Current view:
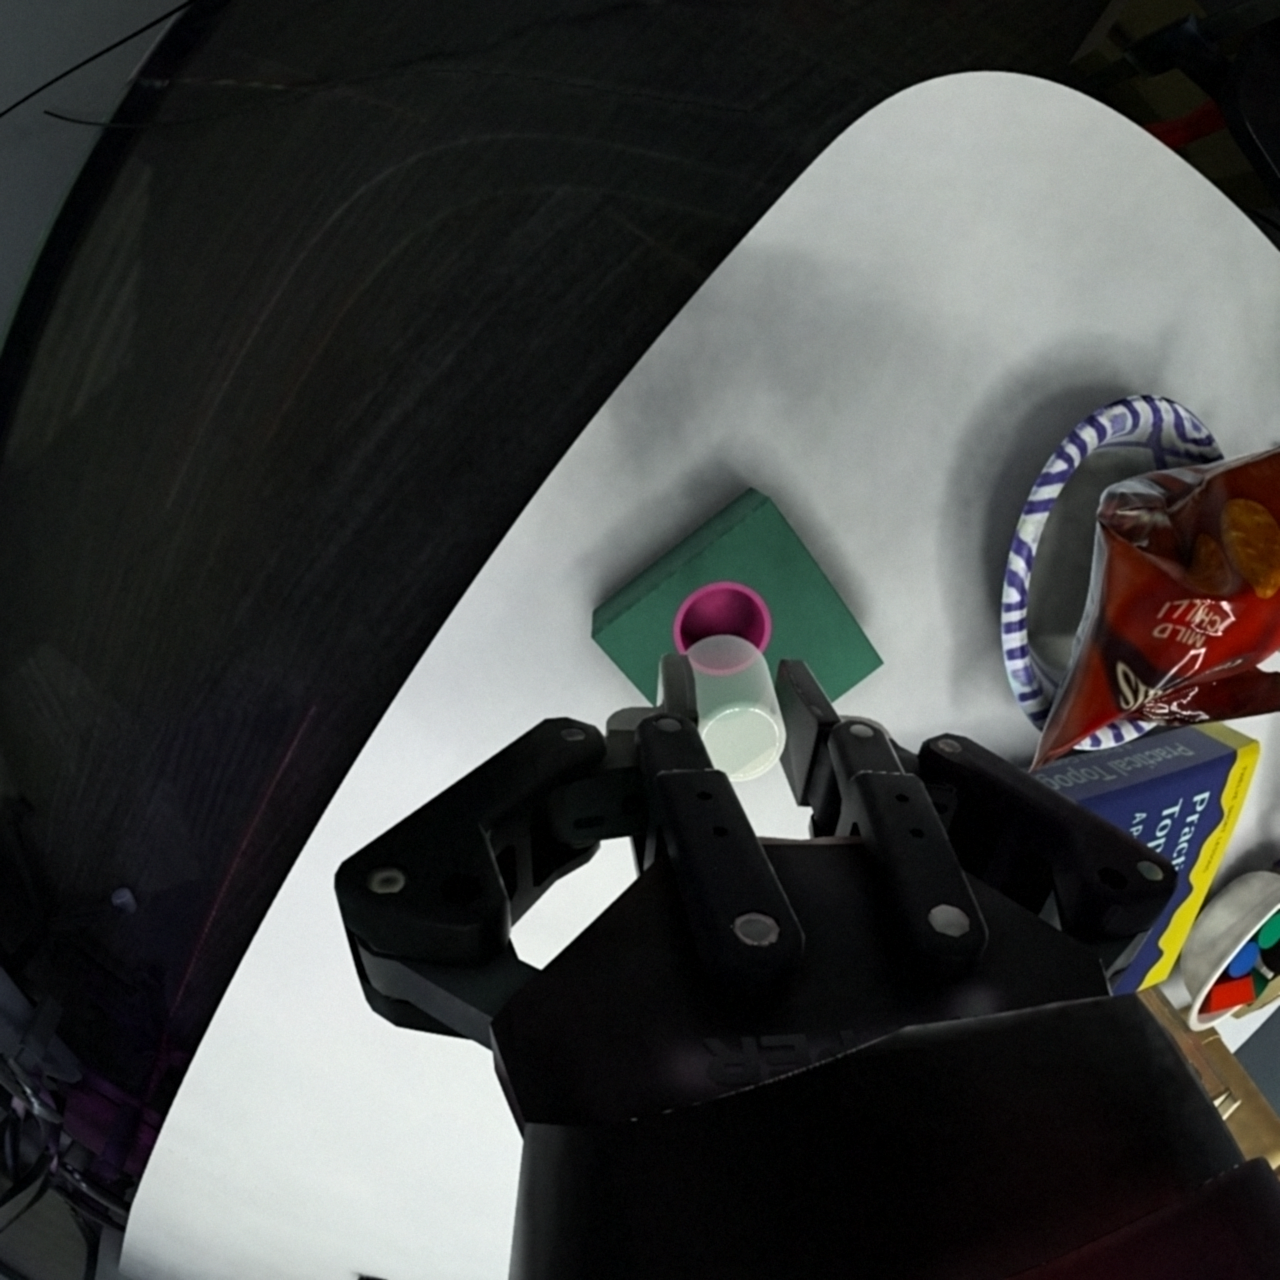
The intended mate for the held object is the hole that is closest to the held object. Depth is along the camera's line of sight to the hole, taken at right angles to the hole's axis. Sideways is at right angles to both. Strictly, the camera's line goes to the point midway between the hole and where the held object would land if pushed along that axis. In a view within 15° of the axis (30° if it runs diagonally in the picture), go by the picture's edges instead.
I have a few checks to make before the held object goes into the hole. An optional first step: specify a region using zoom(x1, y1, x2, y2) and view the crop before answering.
zoom(550, 520, 820, 790)
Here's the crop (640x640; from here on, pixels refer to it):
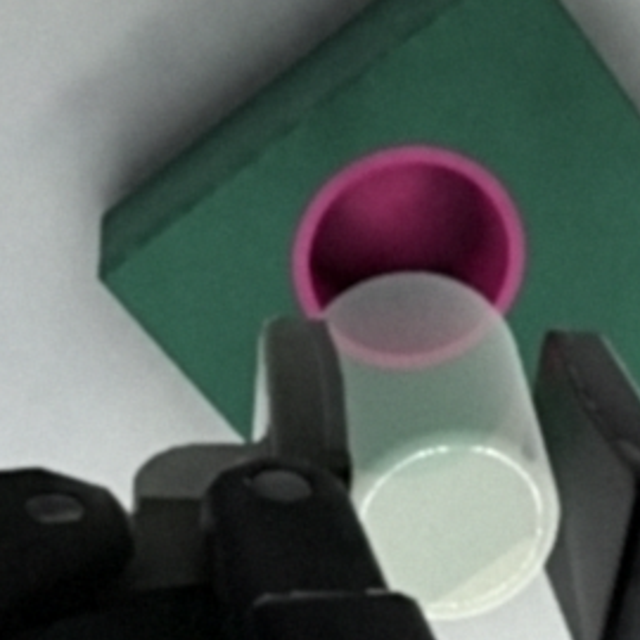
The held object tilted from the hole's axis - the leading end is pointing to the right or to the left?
Right
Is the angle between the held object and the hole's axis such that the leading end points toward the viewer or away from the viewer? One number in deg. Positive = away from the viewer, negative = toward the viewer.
0
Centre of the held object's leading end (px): (406, 377)
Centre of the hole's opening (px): (410, 260)
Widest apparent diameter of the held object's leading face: 226 px
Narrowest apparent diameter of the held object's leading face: 202 px
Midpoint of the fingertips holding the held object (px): (423, 401)
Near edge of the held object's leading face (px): (361, 282)
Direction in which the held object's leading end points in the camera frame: [-0.01, -0.37, 0.93]
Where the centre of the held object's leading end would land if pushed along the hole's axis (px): (363, 274)
